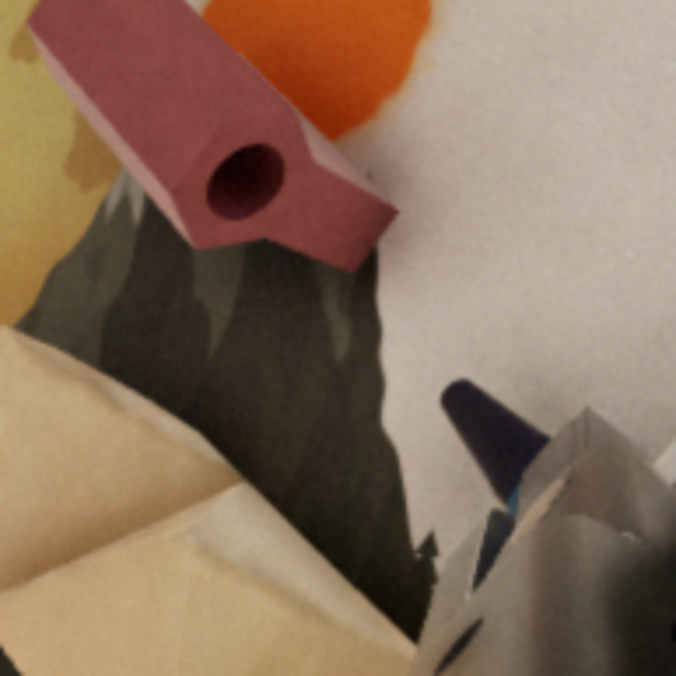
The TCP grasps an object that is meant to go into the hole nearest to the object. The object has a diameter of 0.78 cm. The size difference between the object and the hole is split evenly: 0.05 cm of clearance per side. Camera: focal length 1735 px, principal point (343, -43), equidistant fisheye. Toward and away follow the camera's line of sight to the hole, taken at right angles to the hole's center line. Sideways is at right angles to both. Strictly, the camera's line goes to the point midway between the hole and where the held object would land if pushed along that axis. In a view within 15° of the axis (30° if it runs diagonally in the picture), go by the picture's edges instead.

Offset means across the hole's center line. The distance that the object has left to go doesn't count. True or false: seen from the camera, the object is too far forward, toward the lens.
False
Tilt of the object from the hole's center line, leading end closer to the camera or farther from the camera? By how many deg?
closer, 5°
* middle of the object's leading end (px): (452, 390)
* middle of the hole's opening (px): (246, 182)
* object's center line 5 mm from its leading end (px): (486, 426)
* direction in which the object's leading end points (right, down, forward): [-0.56, -0.49, 0.67]
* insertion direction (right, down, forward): [-0.53, -0.44, 0.73]
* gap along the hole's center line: 28.6 mm
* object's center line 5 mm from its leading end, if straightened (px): (485, 424)
